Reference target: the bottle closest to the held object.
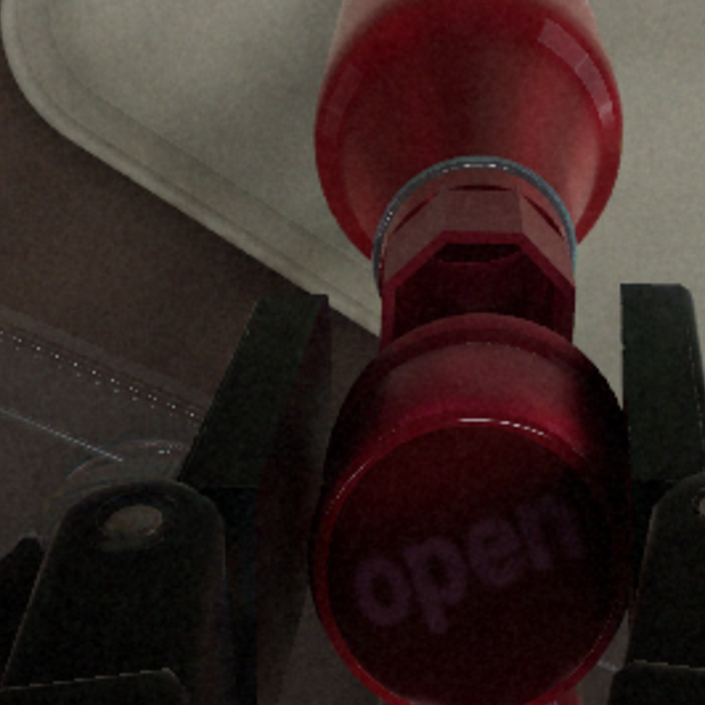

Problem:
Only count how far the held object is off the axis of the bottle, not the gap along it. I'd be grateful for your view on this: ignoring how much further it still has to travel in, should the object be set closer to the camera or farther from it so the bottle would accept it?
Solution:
farther

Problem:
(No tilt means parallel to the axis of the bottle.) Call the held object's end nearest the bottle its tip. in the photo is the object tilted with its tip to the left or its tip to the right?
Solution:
right

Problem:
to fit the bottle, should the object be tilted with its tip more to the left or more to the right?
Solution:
left

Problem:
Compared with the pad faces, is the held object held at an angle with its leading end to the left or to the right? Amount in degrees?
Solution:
0 degrees

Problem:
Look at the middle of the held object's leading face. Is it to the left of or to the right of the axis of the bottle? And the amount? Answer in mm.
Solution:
0 mm

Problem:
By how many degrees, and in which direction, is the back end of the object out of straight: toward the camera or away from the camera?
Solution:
4°, toward the camera

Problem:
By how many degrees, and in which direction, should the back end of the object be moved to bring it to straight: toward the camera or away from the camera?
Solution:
4°, away from the camera

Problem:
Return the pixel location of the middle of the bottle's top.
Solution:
(477, 325)

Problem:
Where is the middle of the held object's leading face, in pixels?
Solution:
(480, 465)

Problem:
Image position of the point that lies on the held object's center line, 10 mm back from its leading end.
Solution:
(475, 522)

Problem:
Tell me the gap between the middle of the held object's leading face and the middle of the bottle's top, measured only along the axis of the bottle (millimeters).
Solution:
30

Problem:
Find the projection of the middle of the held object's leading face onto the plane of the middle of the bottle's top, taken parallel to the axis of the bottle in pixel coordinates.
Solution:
(474, 317)

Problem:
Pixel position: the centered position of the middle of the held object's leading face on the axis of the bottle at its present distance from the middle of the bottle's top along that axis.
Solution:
(484, 476)
